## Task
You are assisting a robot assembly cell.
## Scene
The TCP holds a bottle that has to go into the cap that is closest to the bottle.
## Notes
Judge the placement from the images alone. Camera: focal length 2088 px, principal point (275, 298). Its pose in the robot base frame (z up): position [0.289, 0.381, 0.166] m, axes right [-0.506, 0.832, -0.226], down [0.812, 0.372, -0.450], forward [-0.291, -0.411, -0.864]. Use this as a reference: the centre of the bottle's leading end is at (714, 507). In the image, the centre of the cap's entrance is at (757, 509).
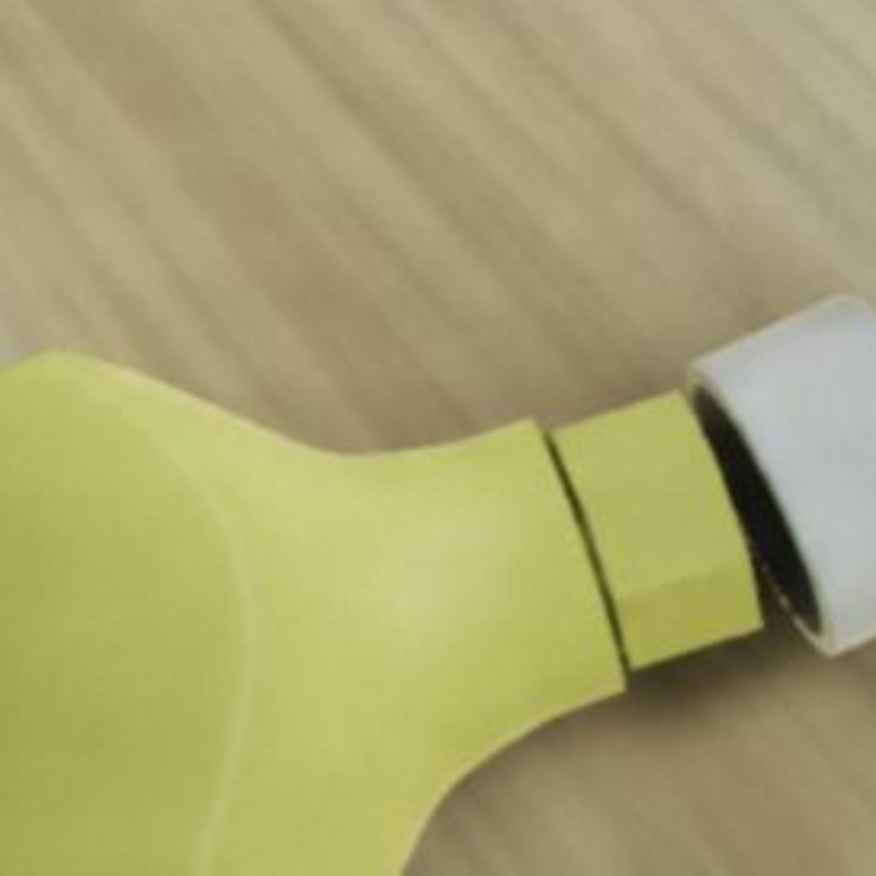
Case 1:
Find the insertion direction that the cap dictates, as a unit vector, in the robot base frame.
[-0.80, 0.60, 0.00]
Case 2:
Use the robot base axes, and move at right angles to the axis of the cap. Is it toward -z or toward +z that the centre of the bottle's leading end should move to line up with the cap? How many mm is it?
-z, 2.0 mm
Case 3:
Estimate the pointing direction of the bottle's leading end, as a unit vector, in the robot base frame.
[-0.74, 0.67, -0.05]
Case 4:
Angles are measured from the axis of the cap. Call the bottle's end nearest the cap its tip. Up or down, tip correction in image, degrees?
Up 6°
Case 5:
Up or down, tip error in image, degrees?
Down 6°
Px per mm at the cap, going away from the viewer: 1.8
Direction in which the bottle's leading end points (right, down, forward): [0.95, -0.32, -0.02]
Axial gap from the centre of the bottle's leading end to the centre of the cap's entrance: 3.4 mm
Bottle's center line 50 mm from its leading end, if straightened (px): (173, 760)
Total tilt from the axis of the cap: 6°
